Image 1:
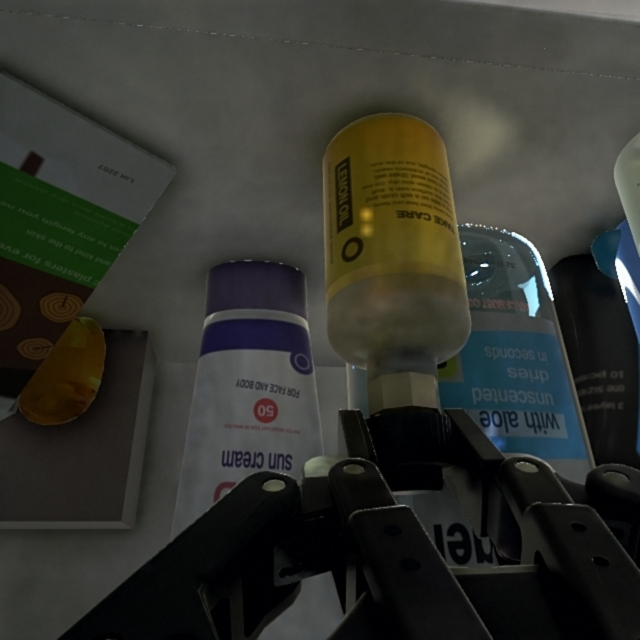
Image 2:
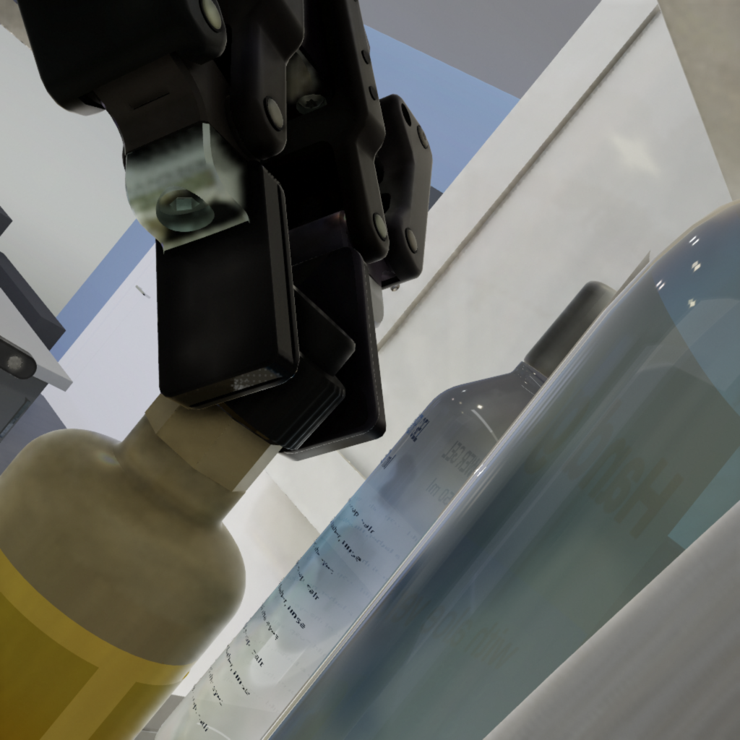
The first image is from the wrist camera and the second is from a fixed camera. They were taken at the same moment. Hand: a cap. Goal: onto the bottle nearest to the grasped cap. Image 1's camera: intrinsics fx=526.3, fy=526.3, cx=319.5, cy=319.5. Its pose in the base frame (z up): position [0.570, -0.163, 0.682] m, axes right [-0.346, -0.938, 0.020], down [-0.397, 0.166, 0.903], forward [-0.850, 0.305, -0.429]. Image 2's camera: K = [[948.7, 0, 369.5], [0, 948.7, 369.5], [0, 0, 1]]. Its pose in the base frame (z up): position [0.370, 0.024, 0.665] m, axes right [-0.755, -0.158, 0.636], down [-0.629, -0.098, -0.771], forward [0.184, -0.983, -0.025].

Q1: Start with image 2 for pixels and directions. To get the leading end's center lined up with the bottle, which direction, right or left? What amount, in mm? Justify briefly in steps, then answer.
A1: Leading end at [237, 397], bottle at [233, 406]
Gap along the axis ≈ 1.8 mm
Pushed straight on, it lands at [231, 405]
Its miss has a component of 3.0 px left
Scale that way ≈ 5.81 px/mm
Offset = 3.0 / 5.81 = 0.5 mm
=> 0.5 mm right

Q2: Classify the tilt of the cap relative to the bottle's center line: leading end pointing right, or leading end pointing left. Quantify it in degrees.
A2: 3 deg left

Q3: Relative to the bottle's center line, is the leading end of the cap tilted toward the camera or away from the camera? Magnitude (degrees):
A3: 1 deg away
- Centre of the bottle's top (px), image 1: [405, 415]
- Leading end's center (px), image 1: [403, 421]
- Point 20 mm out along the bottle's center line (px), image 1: [411, 483]
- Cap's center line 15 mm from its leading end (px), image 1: [408, 472]
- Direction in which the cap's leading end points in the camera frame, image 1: [-0.03, -0.92, 0.38]
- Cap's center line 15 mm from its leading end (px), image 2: [296, 333]
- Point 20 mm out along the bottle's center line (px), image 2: [307, 317]
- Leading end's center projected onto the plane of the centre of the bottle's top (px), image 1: [403, 415]

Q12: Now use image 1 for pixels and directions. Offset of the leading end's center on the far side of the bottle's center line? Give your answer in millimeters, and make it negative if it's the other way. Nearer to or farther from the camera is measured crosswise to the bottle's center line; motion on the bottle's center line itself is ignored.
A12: -0.2

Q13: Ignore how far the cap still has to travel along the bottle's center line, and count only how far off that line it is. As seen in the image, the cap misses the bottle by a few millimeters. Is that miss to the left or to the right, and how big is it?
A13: To the left, 0.7 mm

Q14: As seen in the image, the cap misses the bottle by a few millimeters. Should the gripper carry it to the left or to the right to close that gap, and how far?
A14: To the right, 0.7 mm
